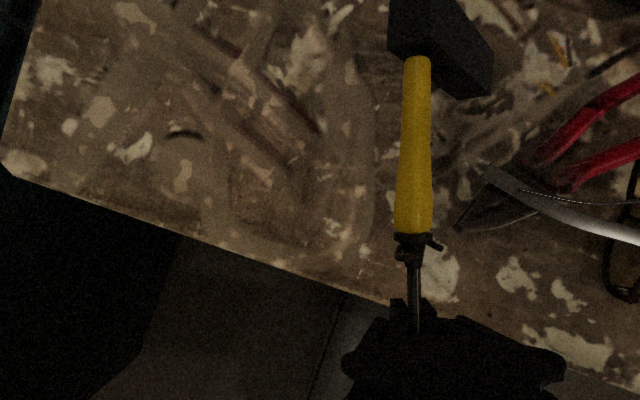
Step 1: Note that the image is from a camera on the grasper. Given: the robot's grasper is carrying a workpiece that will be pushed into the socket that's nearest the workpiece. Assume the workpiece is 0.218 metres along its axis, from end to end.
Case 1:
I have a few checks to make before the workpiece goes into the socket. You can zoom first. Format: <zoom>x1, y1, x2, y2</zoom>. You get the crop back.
<zoom>320, 20, 490, 190</zoom>
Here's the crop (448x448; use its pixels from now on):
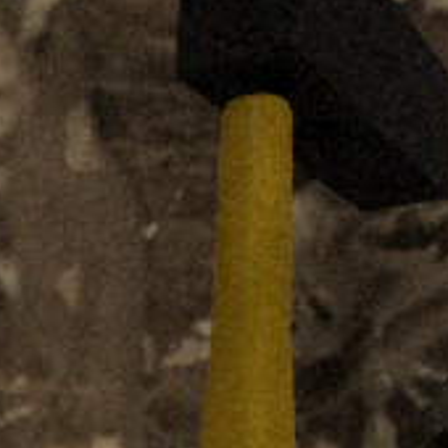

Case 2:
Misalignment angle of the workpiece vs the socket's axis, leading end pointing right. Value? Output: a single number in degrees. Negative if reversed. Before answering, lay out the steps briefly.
Leading end at [257, 105]
50 mm back along its center line: [252, 347]
If it were straight, that would be at [239, 346]
The difference has a component of 12.9 px right
At about 4.95 px/mm, that's 12.9 / 4.95 = 2.6 mm
Its tail end leans asin(2.6 / 50) = 3° that way, so its leading end points left
So: -3

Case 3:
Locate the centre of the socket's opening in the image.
[259, 84]

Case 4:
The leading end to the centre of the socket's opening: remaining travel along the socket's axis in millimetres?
4.1 mm

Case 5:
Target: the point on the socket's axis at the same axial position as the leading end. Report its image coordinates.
[257, 104]

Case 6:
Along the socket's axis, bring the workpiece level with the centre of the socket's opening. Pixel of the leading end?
[259, 85]
